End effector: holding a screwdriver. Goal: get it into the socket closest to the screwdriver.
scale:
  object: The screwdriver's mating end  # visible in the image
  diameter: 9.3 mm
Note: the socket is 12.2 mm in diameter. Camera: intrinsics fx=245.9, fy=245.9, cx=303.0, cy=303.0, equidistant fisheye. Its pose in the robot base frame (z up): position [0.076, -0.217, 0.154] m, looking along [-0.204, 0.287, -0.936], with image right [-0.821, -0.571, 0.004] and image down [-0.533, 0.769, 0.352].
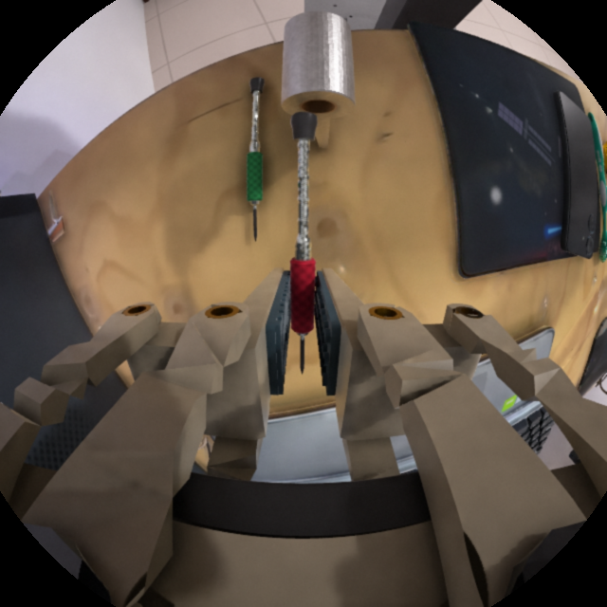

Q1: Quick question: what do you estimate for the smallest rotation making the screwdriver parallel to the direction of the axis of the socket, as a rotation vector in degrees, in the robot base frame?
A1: [3, 2, 0]
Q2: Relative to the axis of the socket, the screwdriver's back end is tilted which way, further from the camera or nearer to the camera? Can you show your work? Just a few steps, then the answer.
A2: If it were straight, the screwdriver would be seen about 67° from end-on
It's seen about 70° from end-on
Its back end leans 70 - 67 = 3° further from the camera, so its leading end points nearer to the camera
So: further
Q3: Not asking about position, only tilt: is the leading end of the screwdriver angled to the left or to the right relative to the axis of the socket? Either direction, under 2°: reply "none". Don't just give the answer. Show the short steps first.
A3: Leading end at [304, 114]
50 mm back along its center line: [303, 248]
If it were straight, that would be at [303, 249]
The difference has a component of 0.3 px to the left
At about 2.76 px/mm, that's 0.3 / 2.76 = 0.1 mm
Its back end leans asin(0.1 / 50) = 0° that way
So: none
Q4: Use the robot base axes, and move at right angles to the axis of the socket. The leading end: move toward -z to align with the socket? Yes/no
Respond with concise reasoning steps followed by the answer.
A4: Move to the right ≈ 5.1 mm, along [-0.82, -0.56, 0.03]
Move further from the camera ≈ 4.3 mm, along [-0.03, -0.02, -1.00]
z: 5.1 × 0.03 + 4.3 × -1.0 = -4.1 mm
So: yes
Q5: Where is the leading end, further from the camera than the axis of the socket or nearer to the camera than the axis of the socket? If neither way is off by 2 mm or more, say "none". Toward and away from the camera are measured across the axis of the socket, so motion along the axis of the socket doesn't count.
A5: nearer
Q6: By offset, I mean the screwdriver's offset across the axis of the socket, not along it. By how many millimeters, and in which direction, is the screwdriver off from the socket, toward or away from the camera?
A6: 4.3 mm toward the camera
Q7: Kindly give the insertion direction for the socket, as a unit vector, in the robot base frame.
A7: [0.56, -0.83, 0.00]
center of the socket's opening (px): [318, 106]
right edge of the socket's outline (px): [335, 107]
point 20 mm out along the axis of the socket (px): [318, 154]
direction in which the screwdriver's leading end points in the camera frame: [0.01, -0.91, -0.41]
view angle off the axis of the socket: 65°
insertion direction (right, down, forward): [0.01, -0.94, -0.35]
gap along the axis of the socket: 5.6 mm
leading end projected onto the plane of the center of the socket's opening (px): [304, 102]
